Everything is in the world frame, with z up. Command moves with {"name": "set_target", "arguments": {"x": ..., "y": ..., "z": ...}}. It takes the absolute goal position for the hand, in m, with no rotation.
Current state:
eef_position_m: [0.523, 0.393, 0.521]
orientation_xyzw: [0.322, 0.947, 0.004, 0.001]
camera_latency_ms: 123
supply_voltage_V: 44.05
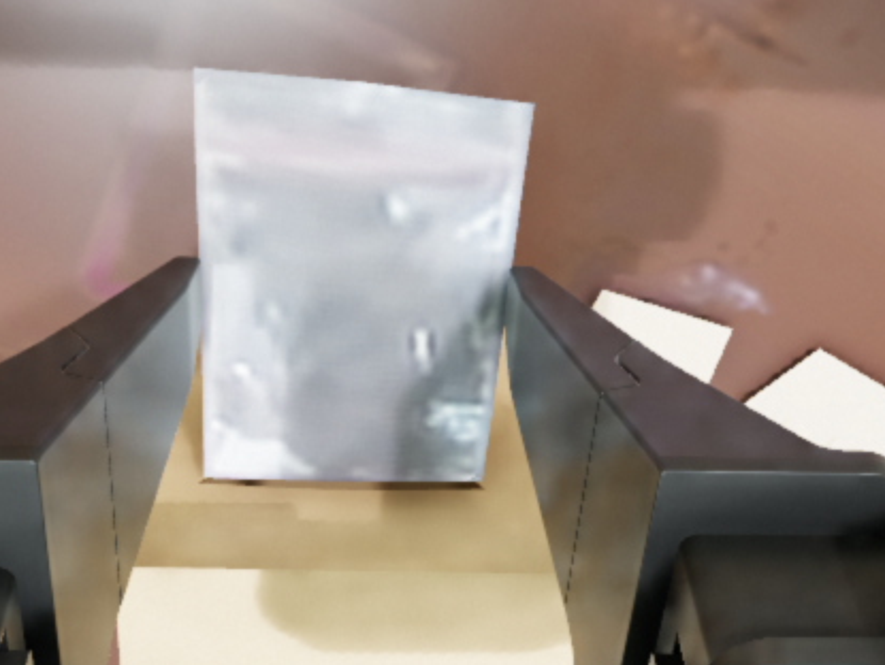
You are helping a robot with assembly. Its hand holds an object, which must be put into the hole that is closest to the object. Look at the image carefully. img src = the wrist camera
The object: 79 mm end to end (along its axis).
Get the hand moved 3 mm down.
{"name": "set_target", "arguments": {"x": 0.523, "y": 0.393, "z": 0.518}}
